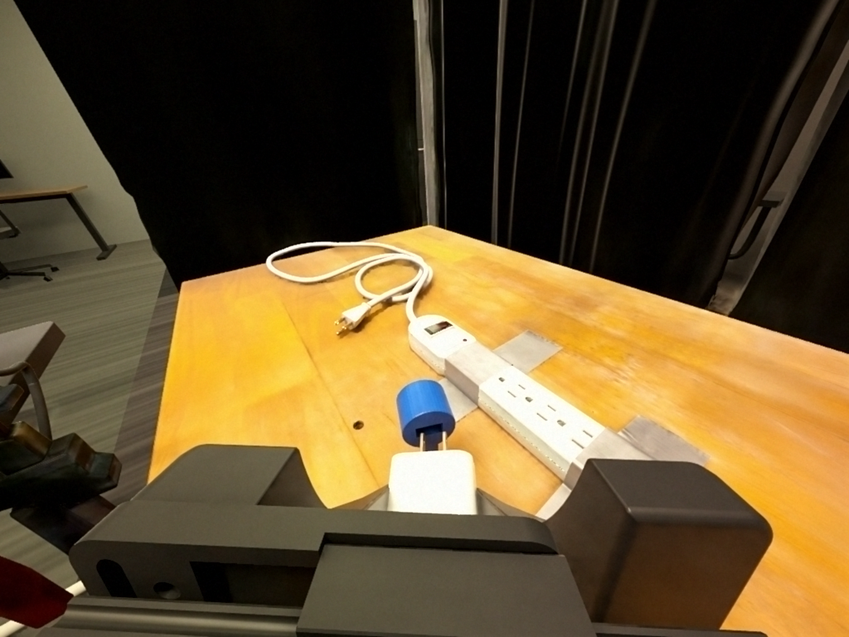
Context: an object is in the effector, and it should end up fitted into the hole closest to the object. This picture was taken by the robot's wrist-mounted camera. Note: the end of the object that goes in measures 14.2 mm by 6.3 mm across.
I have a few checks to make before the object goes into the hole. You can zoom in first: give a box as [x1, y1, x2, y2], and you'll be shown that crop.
[360, 380, 500, 520]
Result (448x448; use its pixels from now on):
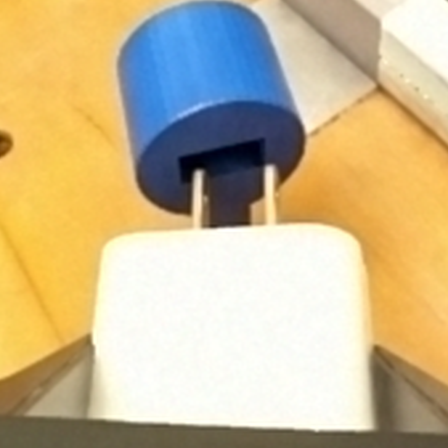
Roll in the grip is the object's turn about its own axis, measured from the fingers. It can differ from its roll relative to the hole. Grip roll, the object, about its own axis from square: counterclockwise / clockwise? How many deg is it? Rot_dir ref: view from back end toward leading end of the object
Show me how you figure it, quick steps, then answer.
Across its leading end, its midline runs from (198, 173) to (276, 168)
Square in the fingers, that would run from (197, 169) to (277, 172)
So it's rolled about 13° counterclockwise
Answer: 13° counterclockwise
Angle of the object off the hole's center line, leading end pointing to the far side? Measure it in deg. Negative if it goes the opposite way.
-7
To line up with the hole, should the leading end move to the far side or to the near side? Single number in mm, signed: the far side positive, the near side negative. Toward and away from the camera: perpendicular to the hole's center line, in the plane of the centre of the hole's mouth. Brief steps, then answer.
Leading end at (237, 171), hole at (222, 161)
Gap along the axis ≈ 2.3 mm
Pushed straight in, it lands at (234, 160)
Its miss has a component of 2.6 px to the far side
Scale that way ≈ 3.41 px/mm
Offset = 2.6 / 3.41 = 0.8 mm
Answer: -0.8
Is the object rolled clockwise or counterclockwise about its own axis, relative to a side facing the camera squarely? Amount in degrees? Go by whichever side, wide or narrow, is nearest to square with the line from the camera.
12° counterclockwise
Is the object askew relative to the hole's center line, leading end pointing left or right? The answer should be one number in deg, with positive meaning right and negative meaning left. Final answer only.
16
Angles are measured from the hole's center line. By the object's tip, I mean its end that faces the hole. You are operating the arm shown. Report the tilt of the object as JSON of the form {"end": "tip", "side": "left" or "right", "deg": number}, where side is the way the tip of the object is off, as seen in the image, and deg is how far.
{"end": "tip", "side": "right", "deg": 16}
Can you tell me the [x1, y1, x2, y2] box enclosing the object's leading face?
[194, 160, 279, 181]
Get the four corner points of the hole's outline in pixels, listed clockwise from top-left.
(177, 156), (265, 137), (265, 165), (180, 184)
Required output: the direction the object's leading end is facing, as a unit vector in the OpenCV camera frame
[0.04, -0.66, 0.75]
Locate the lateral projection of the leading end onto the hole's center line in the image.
(225, 171)
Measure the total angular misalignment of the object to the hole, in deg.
18
